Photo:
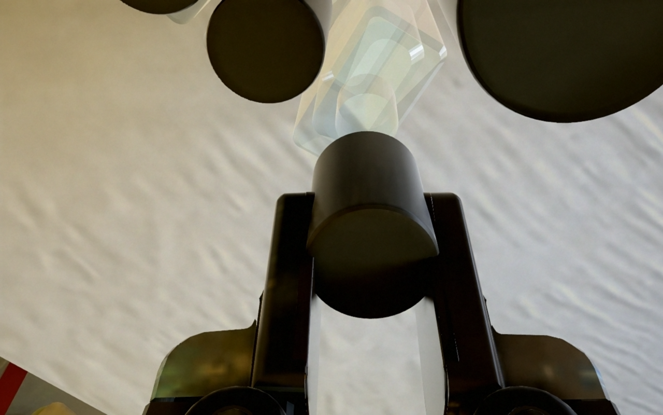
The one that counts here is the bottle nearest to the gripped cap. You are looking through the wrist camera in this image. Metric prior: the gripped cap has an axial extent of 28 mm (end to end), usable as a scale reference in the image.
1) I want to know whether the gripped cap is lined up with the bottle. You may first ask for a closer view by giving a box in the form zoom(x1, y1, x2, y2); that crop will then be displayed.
zoom(210, 0, 530, 320)
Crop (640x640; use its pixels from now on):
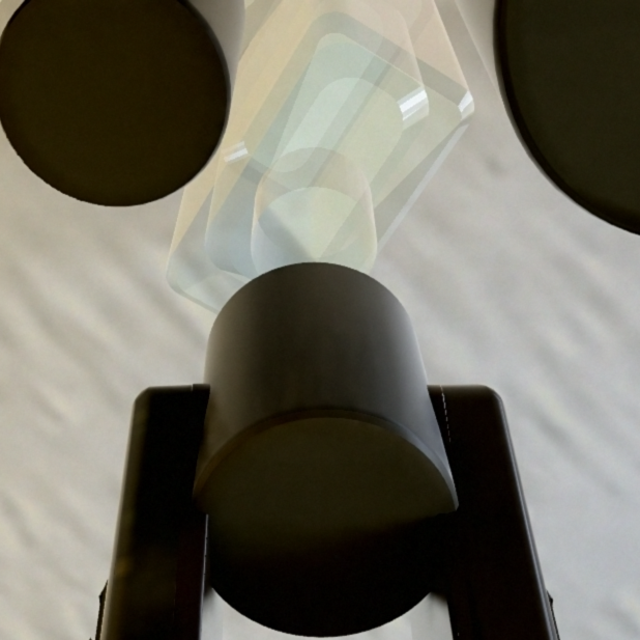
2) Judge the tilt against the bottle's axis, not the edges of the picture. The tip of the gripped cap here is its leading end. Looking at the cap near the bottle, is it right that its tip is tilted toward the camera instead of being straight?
No
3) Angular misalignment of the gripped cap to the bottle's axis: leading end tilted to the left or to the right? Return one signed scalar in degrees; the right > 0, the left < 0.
-1.6
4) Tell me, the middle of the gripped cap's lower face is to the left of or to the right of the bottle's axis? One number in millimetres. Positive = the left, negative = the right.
0.3
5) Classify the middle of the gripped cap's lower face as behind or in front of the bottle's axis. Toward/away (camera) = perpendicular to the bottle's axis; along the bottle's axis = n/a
behind
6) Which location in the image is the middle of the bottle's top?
(313, 247)
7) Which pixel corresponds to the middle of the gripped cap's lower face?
(312, 361)
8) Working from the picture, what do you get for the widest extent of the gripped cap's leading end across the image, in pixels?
213
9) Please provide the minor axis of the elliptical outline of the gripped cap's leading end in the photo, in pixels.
190
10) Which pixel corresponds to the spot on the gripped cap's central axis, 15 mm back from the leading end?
(317, 445)
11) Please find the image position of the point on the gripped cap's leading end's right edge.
(418, 359)
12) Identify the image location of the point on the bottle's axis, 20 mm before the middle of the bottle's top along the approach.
(314, 342)
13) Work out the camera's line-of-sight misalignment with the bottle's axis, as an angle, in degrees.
23.4
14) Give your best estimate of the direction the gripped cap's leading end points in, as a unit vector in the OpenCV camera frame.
[0.02, -0.48, 0.88]
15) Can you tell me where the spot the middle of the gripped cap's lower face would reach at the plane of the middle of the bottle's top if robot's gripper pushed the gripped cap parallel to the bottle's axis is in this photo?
(311, 291)
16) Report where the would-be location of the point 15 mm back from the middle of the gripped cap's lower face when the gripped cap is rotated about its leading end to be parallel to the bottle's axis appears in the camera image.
(312, 452)
